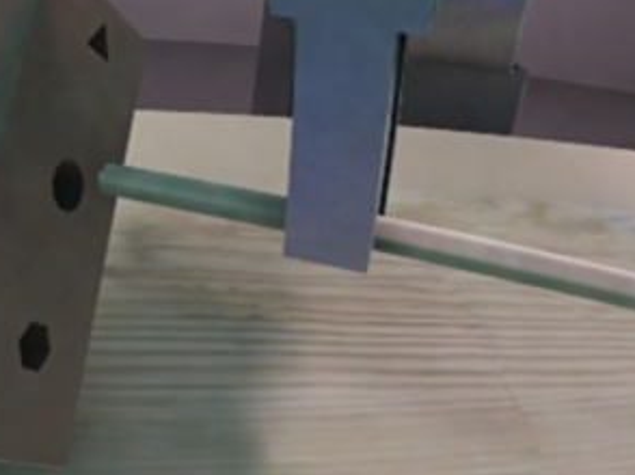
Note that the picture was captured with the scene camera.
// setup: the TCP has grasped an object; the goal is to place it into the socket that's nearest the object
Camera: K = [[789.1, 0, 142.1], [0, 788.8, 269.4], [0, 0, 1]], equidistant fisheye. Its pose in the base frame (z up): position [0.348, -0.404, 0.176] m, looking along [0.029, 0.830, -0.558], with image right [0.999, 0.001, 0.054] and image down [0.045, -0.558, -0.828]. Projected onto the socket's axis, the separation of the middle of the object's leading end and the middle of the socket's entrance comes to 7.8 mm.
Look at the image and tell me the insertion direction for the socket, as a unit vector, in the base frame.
[-0.85, 0.44, -0.27]

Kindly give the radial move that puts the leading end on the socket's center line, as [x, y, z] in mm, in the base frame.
[-0.6, -1.7, -0.9]

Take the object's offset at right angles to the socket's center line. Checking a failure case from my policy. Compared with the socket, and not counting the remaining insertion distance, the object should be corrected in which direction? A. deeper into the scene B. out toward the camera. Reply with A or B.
B

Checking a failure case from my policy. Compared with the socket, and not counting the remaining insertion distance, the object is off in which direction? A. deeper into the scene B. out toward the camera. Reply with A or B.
A

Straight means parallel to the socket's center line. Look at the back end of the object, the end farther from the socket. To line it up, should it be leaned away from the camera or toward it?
Toward it

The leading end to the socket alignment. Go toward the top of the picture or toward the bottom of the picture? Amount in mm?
1.5 mm down

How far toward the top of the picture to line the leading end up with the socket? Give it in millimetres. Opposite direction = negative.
-1.5

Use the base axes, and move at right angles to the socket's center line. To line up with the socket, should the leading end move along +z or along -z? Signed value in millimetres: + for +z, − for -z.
-0.9
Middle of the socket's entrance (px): (68, 185)
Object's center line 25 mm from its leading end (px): (221, 200)
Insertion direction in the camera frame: [-0.87, -0.06, 0.49]
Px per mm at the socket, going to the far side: 2.8
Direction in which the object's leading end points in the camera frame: [-0.91, -0.21, 0.34]
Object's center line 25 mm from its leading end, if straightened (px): (217, 178)
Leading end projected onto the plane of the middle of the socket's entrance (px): (71, 178)
